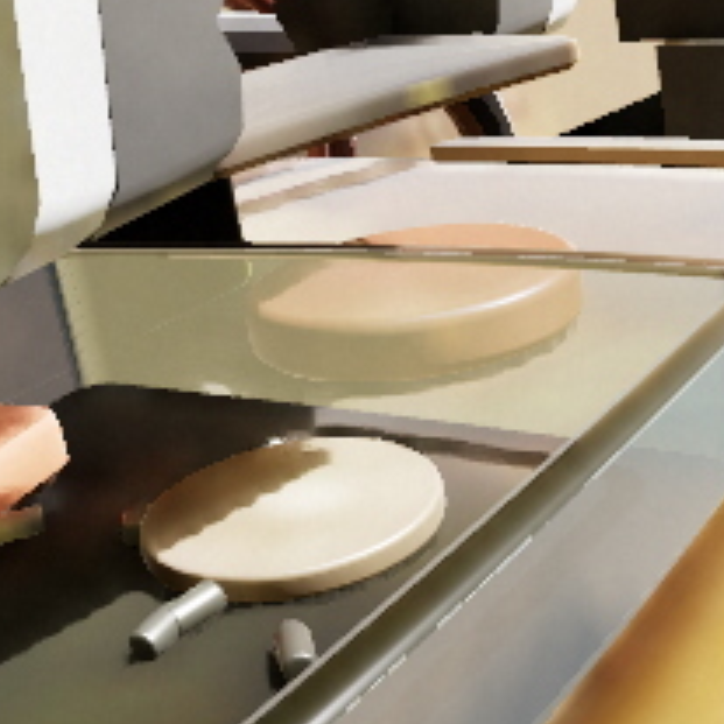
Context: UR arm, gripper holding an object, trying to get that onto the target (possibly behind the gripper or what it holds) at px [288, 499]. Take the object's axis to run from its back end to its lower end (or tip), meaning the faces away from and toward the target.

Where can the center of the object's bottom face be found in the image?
[326, 110]
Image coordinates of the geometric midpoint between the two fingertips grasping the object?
[268, 134]
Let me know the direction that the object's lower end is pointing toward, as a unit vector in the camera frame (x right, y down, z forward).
[0.17, 0.87, 0.47]
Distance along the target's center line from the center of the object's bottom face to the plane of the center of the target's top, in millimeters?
24 mm
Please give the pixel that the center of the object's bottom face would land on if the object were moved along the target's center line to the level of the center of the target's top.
[391, 482]
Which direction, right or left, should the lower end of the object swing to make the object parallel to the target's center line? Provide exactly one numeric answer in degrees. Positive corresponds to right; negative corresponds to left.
+2
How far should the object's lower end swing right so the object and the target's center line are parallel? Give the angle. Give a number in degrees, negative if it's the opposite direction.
+2
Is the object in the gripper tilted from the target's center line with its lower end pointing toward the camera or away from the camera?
away
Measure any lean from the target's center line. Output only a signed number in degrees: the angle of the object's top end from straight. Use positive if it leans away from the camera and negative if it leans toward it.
-2
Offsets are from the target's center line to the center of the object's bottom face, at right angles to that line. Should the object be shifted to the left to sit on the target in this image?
Yes
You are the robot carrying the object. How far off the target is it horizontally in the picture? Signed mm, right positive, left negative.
+7 mm
